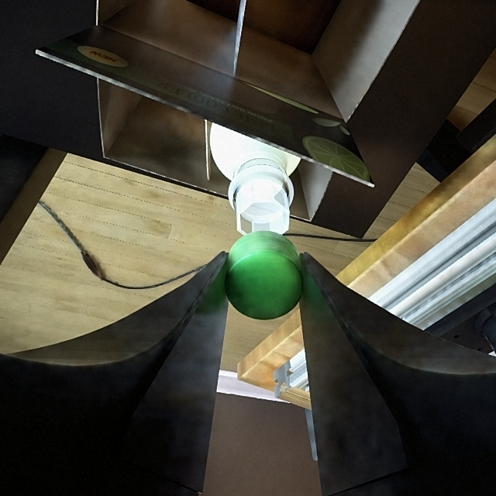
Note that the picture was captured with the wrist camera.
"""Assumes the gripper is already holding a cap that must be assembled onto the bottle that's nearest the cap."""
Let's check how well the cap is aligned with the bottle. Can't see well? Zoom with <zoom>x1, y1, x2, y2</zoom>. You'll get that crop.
<zoom>160, 150, 330, 320</zoom>
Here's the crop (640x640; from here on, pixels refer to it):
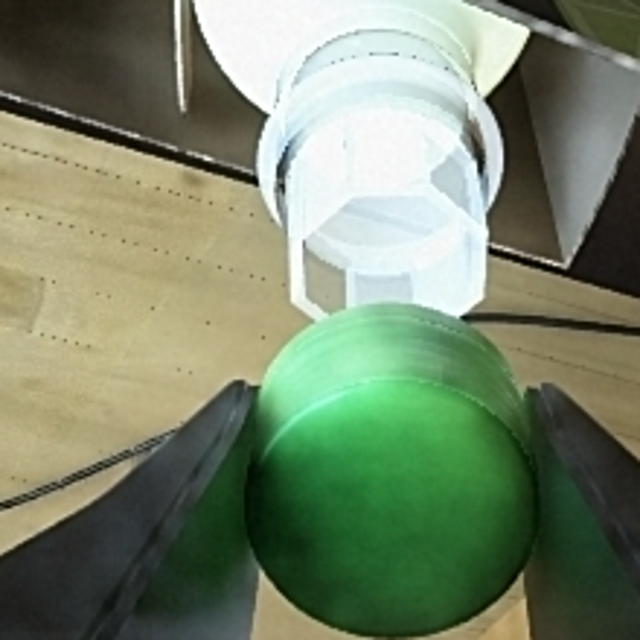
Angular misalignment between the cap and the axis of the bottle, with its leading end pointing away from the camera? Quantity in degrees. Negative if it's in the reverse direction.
+17
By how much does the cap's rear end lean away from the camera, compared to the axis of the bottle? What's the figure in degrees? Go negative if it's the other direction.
-17
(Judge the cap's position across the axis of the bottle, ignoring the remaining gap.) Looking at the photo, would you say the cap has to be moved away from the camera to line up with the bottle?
No
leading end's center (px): [389, 430]
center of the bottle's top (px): [387, 267]
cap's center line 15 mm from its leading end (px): [392, 508]
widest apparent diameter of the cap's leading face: 274 px
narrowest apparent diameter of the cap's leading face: 247 px
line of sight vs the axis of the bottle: 36°
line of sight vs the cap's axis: 25°
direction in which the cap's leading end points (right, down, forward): [0.02, -0.39, 0.92]
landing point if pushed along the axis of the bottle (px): [383, 331]
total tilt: 17°
